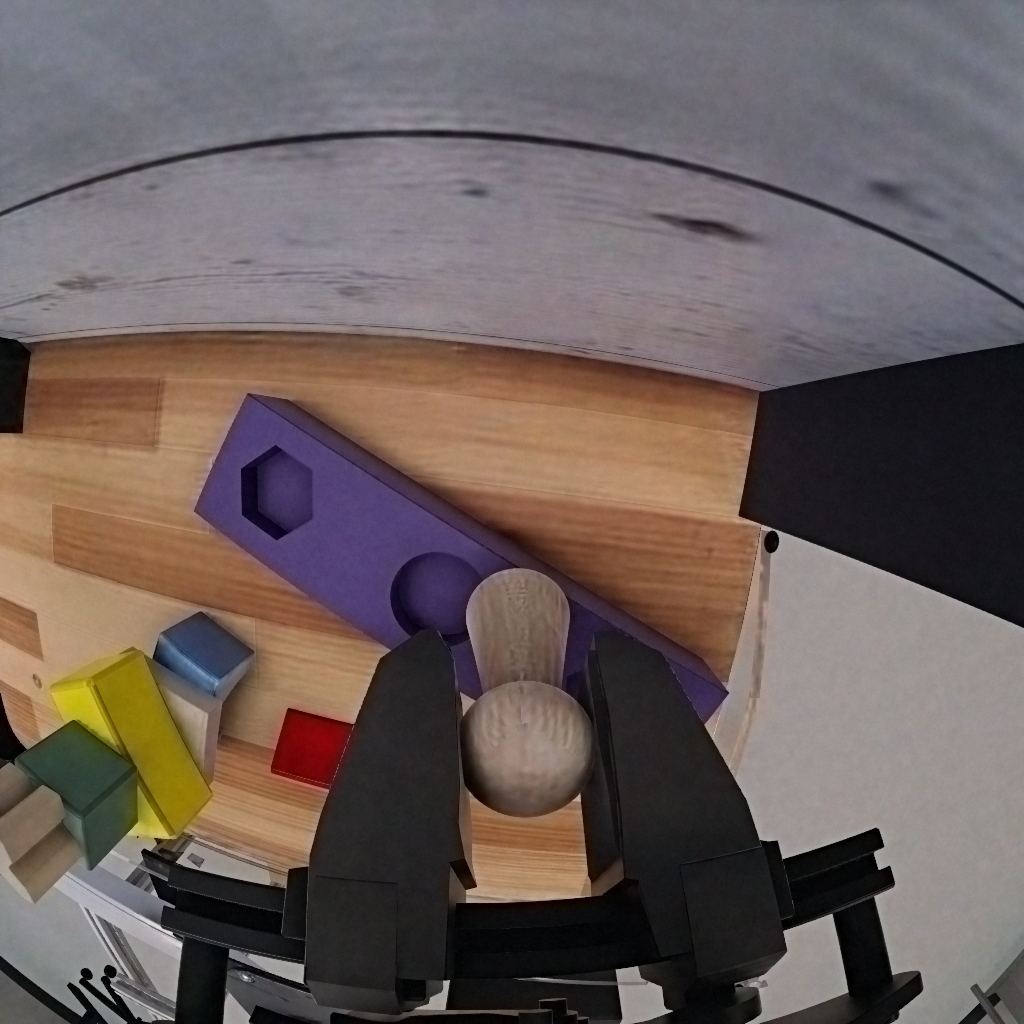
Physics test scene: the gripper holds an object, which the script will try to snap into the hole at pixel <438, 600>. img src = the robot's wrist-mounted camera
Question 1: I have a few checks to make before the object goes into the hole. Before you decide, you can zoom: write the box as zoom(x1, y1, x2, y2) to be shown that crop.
zoom(260, 430, 680, 850)
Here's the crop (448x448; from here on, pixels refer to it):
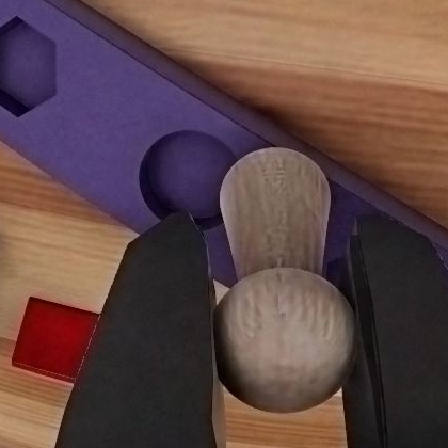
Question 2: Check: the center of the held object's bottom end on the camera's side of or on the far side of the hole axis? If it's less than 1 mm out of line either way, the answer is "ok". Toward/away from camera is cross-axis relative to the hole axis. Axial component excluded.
camera's side
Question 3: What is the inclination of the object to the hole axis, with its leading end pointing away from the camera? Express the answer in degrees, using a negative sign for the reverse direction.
-3
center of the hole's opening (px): (190, 182)
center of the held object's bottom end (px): (275, 198)
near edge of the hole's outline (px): (205, 132)
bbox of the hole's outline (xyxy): [138, 130, 243, 231]
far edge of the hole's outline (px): (176, 228)
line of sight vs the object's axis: 23 degrees
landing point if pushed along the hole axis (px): (277, 166)
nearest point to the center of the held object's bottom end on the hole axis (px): (171, 216)
